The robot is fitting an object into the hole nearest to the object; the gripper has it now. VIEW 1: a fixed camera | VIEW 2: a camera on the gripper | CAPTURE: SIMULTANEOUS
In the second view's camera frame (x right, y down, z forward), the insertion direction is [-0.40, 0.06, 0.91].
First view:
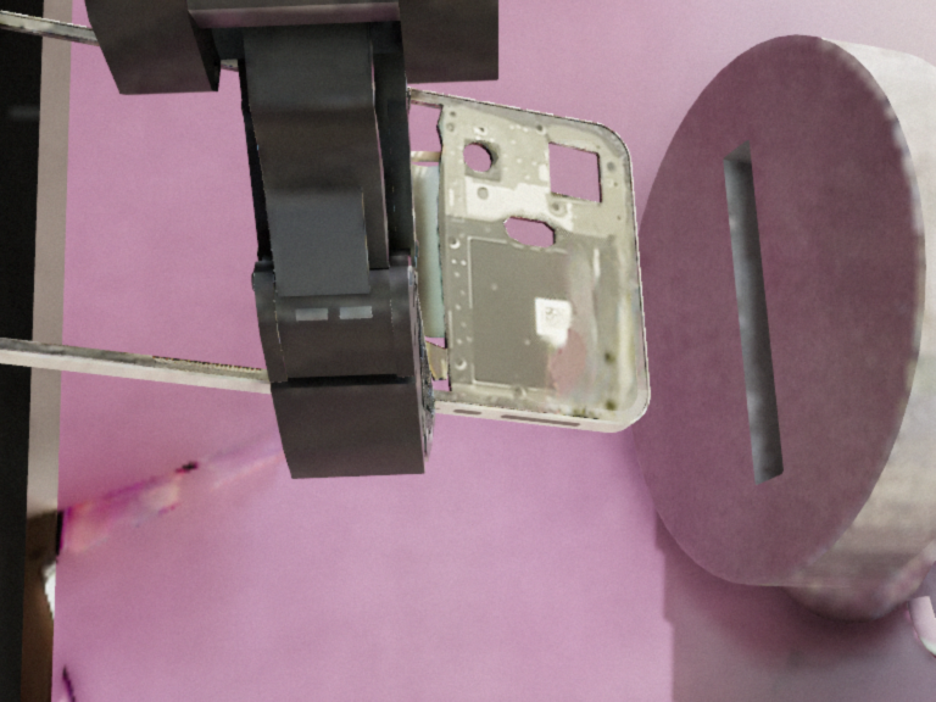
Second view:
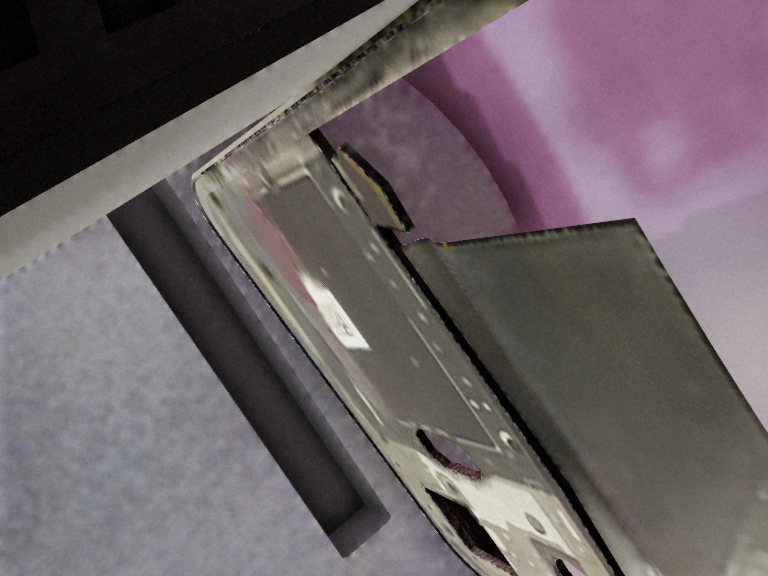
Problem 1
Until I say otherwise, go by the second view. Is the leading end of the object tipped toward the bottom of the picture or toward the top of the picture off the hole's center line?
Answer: up
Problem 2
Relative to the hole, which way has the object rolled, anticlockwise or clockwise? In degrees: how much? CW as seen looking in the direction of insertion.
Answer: 4° anticlockwise
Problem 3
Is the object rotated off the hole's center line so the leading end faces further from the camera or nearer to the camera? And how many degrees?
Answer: 1° nearer
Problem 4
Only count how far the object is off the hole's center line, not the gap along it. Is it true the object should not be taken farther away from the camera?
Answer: Yes
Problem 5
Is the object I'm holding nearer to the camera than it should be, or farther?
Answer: It's farther than it should be.
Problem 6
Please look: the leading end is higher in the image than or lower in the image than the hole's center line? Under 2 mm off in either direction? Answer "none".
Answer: none
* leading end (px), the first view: [635, 277]
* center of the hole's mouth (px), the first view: [752, 309]
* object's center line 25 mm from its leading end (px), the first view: [538, 263]
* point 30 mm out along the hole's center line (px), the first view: [639, 297]
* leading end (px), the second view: [348, 381]
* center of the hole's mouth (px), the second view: [247, 361]
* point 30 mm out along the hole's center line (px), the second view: [298, 366]
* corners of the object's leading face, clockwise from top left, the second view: [195, 209], [230, 184], [479, 529], [453, 556]
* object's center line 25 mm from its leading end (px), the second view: [424, 397]
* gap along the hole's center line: 27.3 mm
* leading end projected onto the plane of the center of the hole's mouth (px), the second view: [295, 373]
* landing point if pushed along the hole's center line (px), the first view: [736, 289]
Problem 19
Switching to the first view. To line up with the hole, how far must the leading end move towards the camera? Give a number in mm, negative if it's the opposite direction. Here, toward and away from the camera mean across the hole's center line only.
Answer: 8.1
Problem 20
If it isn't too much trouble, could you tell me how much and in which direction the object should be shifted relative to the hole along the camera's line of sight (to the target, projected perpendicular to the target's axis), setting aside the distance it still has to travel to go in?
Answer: 8.1 mm toward the camera
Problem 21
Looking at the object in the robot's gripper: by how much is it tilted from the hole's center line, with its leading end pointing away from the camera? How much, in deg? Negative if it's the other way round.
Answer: -1
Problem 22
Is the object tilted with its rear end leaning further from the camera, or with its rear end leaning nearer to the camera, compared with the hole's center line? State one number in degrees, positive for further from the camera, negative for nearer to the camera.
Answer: 1
